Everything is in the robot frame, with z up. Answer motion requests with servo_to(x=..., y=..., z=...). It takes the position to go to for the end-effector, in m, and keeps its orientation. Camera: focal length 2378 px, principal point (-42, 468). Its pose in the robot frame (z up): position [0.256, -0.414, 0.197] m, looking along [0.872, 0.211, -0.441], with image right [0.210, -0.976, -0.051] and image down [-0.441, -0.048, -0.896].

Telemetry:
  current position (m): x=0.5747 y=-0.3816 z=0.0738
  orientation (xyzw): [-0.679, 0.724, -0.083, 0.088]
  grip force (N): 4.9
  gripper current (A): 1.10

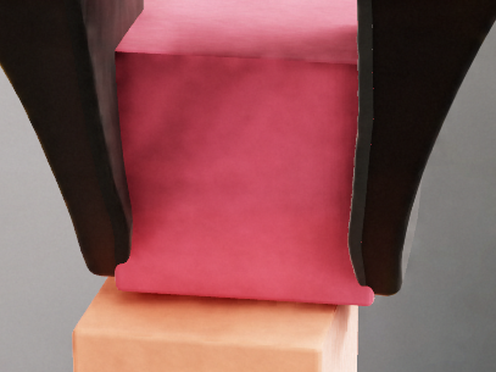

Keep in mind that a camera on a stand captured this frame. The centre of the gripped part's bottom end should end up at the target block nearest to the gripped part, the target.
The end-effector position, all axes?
x=0.5747 y=-0.3816 z=0.0738
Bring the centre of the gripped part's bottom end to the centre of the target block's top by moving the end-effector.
servo_to(x=0.5632, y=-0.3774, z=0.0724)
